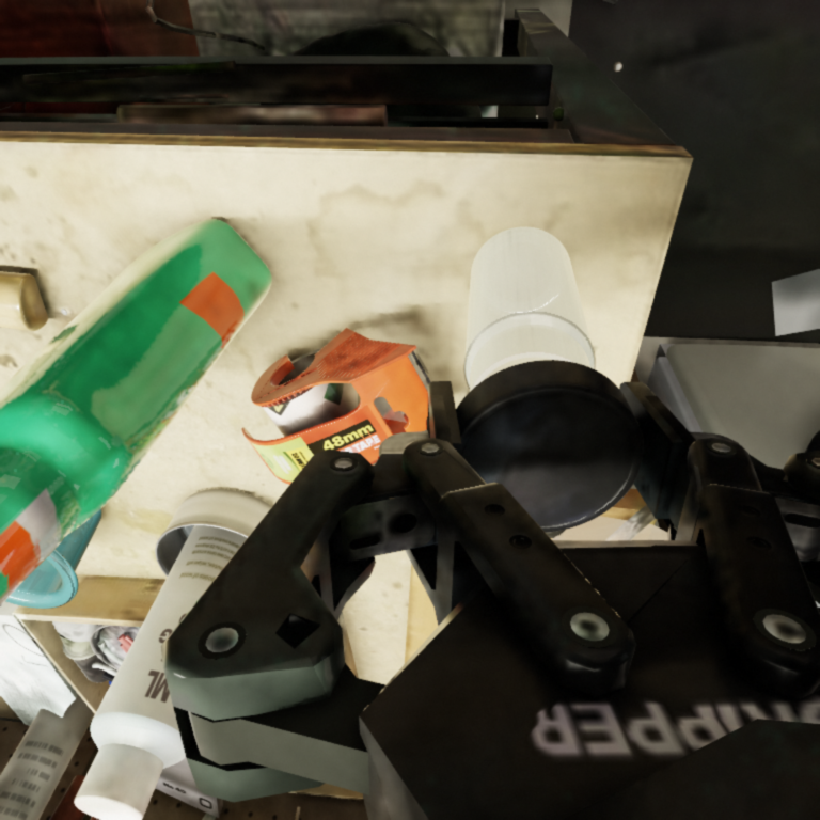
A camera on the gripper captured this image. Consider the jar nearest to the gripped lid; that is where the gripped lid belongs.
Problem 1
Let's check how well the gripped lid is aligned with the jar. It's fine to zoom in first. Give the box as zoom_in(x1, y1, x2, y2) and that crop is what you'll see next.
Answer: zoom_in(350, 210, 730, 590)
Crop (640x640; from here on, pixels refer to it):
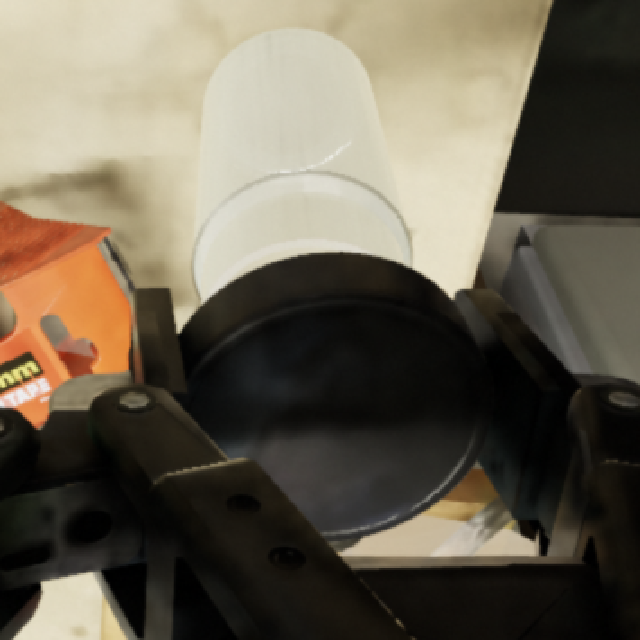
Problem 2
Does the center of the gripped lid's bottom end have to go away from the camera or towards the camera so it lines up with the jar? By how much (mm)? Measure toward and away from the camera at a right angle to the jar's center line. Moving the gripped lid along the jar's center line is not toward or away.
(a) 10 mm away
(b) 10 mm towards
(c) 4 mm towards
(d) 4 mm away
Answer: a
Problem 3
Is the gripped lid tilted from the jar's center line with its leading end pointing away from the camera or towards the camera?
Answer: away
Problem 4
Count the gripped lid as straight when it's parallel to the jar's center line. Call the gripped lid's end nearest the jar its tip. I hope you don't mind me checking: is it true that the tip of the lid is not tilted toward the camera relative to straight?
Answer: Yes
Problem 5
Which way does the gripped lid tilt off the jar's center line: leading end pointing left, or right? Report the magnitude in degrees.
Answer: left, 6°
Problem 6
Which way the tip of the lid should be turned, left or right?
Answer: It should be turned to the right.
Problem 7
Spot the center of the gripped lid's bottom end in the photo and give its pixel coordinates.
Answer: (316, 384)
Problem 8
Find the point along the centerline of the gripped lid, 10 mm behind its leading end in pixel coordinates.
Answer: (327, 423)
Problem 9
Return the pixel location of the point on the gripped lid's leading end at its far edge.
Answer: (326, 494)
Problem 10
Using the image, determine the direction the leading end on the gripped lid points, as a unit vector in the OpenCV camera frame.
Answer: [0.01, -0.57, 0.82]
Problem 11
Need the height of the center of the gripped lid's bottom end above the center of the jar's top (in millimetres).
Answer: 28 mm
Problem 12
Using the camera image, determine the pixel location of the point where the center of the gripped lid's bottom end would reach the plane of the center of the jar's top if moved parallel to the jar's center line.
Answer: (307, 288)
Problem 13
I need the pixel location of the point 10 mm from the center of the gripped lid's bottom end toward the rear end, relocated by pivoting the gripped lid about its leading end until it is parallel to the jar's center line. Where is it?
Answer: (320, 425)
